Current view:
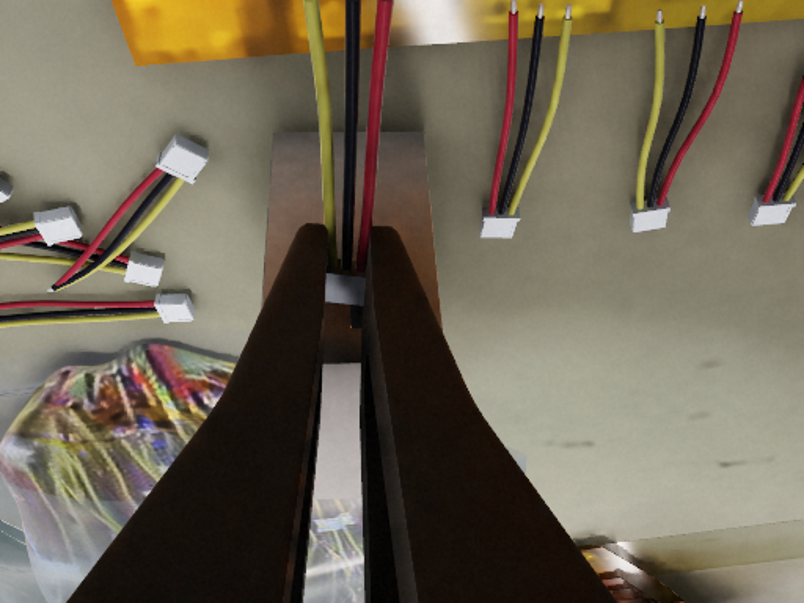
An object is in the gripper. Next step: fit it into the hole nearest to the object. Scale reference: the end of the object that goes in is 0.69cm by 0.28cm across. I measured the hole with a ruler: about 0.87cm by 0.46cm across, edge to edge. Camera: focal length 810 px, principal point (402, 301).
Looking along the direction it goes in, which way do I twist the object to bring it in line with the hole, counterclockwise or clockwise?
Twist it 7° counterclockwise.
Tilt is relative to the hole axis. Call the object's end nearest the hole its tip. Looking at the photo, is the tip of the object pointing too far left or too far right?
It's pointing too far left.
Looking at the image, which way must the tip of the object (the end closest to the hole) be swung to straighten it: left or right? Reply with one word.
right
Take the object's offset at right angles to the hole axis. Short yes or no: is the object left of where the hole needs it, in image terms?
Yes
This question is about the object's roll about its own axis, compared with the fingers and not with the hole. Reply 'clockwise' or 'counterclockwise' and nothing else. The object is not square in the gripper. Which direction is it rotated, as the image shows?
clockwise
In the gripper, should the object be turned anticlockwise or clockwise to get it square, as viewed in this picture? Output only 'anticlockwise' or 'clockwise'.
anticlockwise
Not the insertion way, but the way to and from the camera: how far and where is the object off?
1 mm too close to the camera
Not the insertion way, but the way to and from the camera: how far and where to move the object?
1 mm farther from the camera
